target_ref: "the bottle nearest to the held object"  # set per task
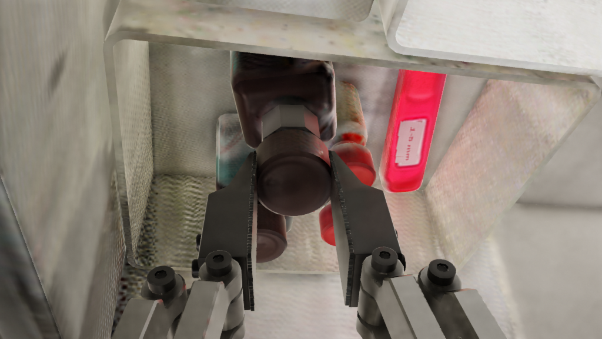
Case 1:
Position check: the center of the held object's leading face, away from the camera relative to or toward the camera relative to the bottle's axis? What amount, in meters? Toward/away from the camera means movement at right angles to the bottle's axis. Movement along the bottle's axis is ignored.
toward, 0.0022 m
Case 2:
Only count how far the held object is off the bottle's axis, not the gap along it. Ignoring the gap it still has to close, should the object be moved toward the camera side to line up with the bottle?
No
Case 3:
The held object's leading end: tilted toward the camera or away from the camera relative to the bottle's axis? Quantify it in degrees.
away, 14°
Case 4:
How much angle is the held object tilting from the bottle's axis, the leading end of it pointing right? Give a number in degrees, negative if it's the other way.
0
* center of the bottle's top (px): (291, 147)
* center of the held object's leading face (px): (291, 161)
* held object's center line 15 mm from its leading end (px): (293, 187)
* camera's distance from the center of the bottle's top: 19.1 cm
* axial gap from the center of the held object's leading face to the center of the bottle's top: 0.0090 m
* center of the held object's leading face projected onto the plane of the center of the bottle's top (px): (290, 143)
